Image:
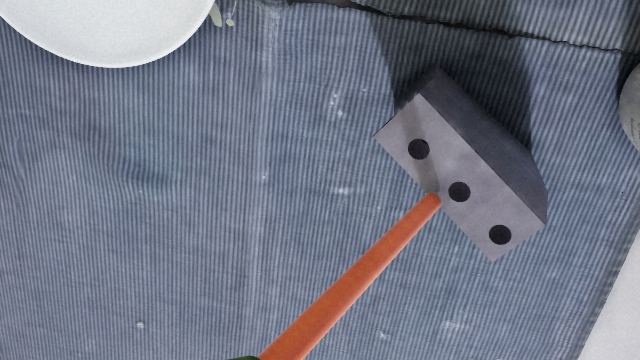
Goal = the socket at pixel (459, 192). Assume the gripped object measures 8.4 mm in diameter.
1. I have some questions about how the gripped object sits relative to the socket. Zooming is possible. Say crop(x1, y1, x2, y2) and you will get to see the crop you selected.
crop(370, 120, 510, 260)
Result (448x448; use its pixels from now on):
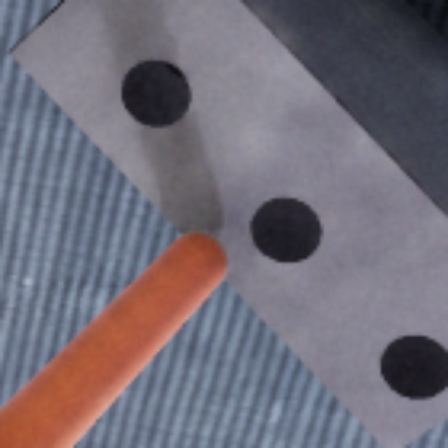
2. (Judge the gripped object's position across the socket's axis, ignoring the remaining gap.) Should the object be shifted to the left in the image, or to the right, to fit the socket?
It should be shifted to the right.
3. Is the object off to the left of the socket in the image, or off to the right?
It's off to the left.
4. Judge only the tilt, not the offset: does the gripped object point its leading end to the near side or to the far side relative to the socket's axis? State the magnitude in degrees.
far side, 2 degrees
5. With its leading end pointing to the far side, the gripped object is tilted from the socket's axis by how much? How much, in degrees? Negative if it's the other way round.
2
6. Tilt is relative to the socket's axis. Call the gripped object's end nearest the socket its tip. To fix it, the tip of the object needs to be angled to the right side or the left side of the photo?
It needs to be angled to the left side.
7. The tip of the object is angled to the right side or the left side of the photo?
It is angled to the right side.
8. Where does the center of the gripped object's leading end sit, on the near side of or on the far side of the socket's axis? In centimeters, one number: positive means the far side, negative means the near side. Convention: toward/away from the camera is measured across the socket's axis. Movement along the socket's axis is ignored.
0.8
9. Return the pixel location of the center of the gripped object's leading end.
[201, 258]
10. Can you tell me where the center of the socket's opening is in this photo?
[285, 230]
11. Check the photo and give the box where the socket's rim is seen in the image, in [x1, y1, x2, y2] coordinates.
[250, 197, 322, 263]
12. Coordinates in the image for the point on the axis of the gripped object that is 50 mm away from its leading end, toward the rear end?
[86, 376]
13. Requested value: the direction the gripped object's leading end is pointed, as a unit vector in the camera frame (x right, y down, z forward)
[0.43, -0.25, 0.87]
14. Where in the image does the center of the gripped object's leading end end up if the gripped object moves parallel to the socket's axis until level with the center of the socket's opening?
[205, 250]
